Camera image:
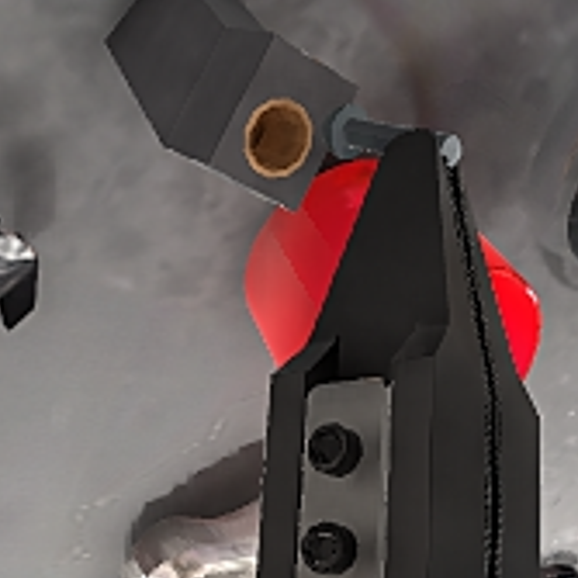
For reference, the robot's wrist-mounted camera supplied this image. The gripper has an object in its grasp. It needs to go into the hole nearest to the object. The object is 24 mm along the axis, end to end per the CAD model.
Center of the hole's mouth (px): (278, 138)
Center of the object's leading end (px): (332, 128)
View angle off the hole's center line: 28 deg
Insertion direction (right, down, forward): [-0.55, -0.15, 0.82]
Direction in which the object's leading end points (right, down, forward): [-0.71, -0.15, 0.69]
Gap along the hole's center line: 8.5 mm
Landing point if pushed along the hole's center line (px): (304, 120)

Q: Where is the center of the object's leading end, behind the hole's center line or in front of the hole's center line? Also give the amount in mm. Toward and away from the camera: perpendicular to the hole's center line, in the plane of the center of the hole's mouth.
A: 3.2 mm behind

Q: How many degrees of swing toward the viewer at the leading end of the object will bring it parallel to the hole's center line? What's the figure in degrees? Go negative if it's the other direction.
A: -11

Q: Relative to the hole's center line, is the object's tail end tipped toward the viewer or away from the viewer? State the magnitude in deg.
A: 11 deg away
